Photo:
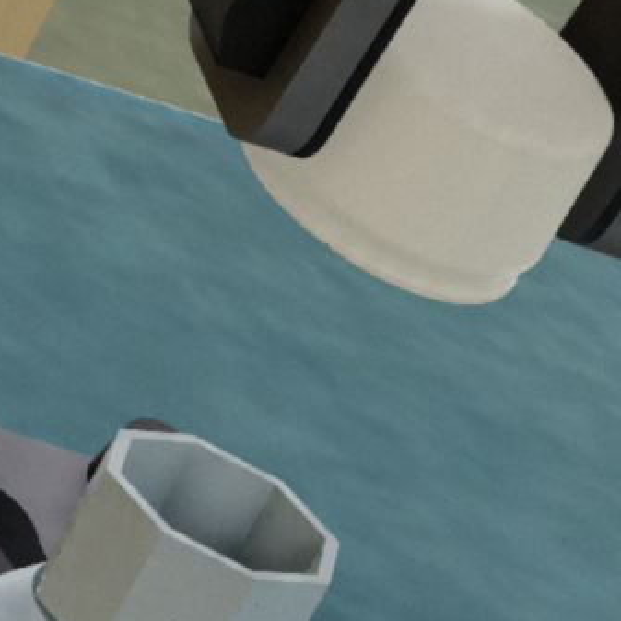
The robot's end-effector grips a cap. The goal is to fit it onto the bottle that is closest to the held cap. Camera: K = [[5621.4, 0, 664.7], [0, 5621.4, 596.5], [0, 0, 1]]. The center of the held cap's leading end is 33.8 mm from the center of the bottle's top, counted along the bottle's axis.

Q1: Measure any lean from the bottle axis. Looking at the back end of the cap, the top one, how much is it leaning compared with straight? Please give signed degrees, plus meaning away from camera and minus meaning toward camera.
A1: -4°
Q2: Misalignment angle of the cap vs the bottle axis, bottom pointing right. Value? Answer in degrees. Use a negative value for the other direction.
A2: -4
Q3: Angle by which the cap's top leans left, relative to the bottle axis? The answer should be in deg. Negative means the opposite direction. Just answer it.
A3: -4
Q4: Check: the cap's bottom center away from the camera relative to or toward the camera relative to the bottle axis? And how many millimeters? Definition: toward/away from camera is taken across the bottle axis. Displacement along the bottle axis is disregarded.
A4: 2.1 mm away
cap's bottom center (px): x=377, y=200
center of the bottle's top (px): x=224, y=505
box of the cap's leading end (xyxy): [237, 97, 514, 306]
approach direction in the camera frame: [-0.48, 0.79, 0.38]
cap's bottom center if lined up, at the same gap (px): x=388, y=215
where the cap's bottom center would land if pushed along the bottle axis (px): x=214, y=489
